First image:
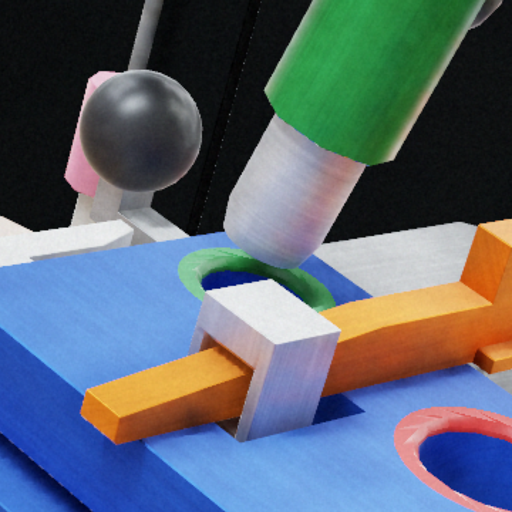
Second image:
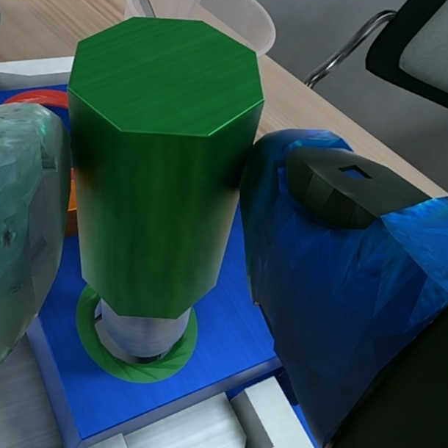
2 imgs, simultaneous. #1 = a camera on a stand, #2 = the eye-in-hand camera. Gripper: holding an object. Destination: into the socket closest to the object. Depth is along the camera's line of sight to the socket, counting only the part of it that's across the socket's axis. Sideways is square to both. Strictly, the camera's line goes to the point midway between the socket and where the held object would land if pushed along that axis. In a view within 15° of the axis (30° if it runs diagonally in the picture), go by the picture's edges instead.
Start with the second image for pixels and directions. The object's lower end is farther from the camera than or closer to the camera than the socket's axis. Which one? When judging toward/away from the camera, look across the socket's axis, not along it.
Closer

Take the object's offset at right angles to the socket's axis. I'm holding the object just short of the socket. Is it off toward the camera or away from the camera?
It's off toward the camera.

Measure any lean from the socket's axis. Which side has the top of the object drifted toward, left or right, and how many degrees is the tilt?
Left, 12°

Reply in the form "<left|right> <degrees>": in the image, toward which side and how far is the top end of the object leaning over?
left 12
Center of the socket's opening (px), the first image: x=257, y=287
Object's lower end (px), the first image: x=261, y=245
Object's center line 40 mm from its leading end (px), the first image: x=376, y=40
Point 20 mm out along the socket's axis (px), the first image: x=288, y=180
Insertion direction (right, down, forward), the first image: [-0.28, 0.86, 0.43]
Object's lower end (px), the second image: x=144, y=323
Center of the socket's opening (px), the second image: x=138, y=319
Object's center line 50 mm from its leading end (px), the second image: x=159, y=149
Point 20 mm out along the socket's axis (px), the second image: x=164, y=273
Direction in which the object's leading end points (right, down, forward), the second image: [-0.04, 0.68, 0.73]
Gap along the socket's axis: 6 mm
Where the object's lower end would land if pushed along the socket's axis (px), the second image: x=136, y=335
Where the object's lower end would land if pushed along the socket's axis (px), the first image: x=252, y=276

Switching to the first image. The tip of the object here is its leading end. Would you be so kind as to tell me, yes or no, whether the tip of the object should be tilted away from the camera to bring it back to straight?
Yes

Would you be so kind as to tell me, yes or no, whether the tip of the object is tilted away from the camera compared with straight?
No
